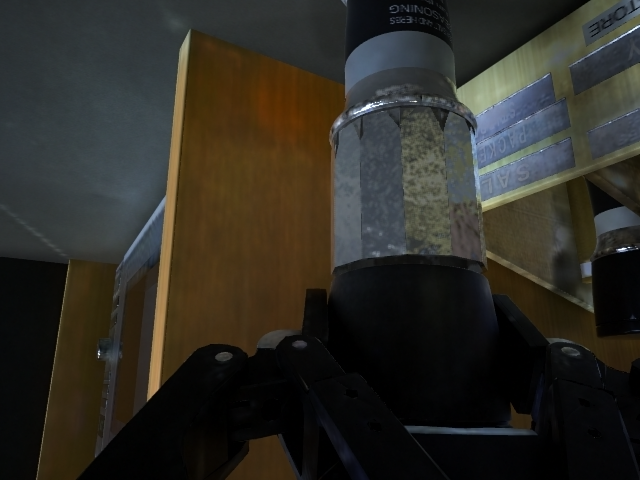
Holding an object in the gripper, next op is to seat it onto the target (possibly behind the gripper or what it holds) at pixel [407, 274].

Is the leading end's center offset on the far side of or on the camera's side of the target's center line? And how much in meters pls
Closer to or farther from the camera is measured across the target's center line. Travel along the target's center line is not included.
far side, 0.004 m
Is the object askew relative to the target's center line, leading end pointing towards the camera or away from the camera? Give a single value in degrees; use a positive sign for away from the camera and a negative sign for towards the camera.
1
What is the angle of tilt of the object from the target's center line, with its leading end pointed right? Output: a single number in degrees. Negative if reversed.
1
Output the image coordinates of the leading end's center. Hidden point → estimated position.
(407,282)
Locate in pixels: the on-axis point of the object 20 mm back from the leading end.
(409,343)
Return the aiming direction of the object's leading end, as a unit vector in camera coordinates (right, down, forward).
[0.03, -0.95, 0.30]
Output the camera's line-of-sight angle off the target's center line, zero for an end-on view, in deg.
78 degrees
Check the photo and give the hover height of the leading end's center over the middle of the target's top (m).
0.002 m
